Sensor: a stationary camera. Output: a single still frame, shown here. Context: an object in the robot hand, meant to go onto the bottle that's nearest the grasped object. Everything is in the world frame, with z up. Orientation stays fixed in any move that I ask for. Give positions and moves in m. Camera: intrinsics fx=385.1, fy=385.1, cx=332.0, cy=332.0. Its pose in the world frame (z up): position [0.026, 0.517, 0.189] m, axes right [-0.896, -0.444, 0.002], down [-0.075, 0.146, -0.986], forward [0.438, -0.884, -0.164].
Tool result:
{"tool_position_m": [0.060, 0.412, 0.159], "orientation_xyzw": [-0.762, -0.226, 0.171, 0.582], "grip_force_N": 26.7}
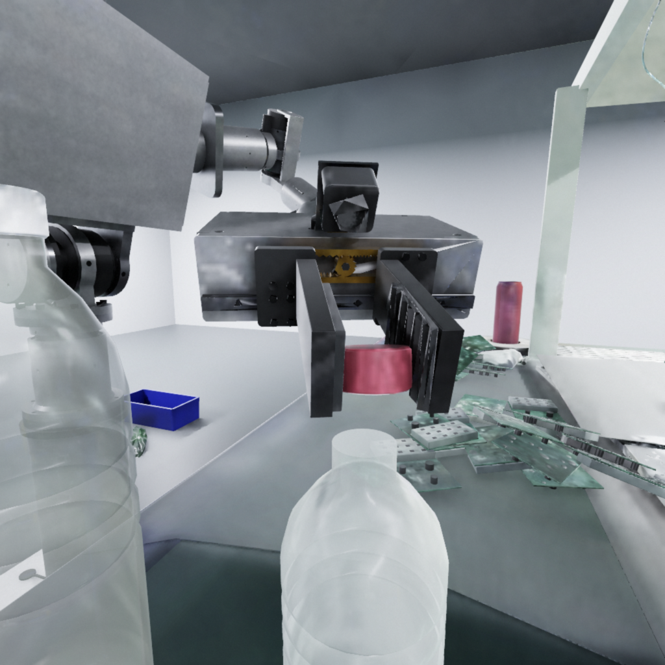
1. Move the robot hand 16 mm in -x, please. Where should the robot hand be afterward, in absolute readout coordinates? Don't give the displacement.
[0.044, 0.412, 0.159]
